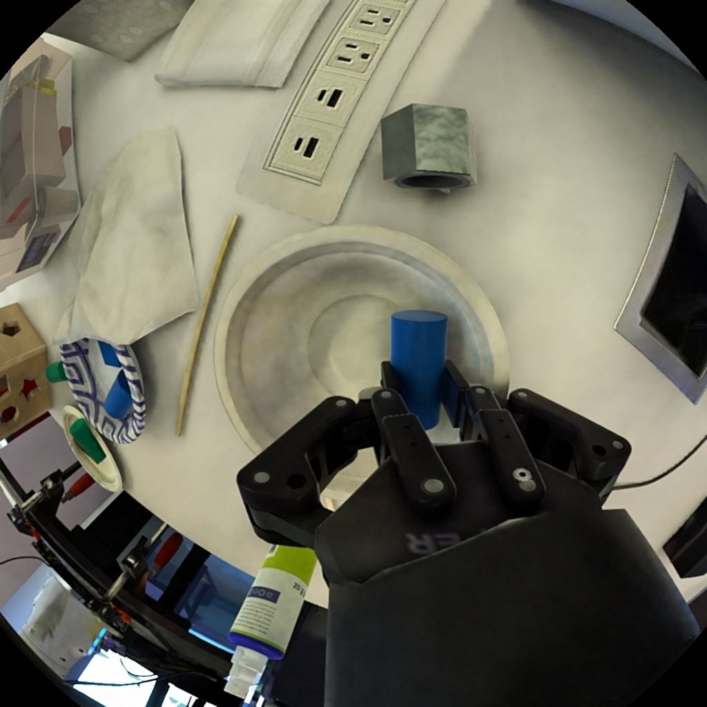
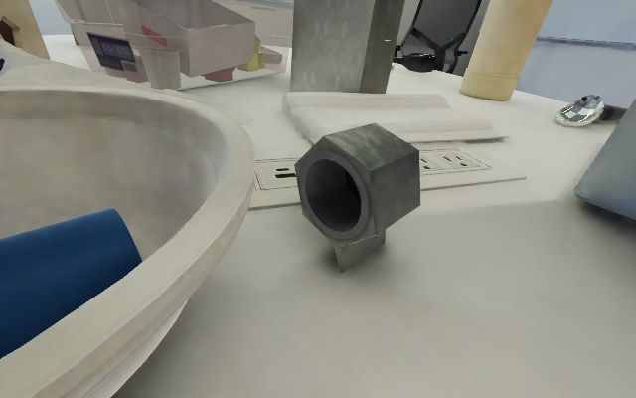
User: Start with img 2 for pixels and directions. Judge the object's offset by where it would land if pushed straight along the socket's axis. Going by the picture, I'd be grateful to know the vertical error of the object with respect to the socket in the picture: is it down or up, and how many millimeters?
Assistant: Up, 6.0 mm

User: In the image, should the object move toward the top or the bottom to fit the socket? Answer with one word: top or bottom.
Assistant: bottom

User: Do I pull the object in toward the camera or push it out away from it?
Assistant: Pull it in toward the camera, 3.7 mm.
